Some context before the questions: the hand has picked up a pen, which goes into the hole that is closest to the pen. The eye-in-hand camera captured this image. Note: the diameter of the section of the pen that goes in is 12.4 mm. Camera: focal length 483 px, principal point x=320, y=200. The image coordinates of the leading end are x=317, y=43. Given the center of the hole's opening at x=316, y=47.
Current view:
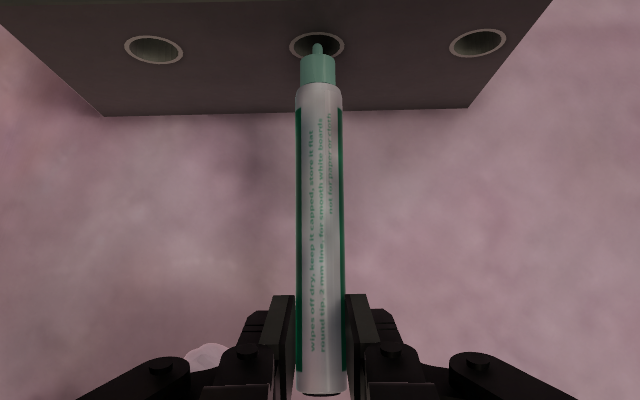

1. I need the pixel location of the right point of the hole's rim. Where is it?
x=340, y=46
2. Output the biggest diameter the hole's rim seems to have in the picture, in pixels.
46 px
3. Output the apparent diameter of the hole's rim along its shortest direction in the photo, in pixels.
24 px
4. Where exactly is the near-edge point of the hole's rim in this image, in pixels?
x=316, y=34
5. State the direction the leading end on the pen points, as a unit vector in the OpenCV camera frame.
[-0.01, -0.98, 0.22]
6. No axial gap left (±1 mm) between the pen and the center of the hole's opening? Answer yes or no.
Yes
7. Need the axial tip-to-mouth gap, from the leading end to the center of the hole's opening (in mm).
0 mm
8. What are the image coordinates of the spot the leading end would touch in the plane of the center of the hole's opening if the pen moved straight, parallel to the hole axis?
x=317, y=42
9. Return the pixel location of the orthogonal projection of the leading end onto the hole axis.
x=316, y=48
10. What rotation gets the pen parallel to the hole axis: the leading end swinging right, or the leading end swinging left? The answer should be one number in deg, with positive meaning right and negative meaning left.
-1
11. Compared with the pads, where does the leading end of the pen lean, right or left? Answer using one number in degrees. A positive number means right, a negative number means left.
0
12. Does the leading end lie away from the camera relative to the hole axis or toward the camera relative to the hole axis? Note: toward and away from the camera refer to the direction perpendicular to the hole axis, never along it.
Toward
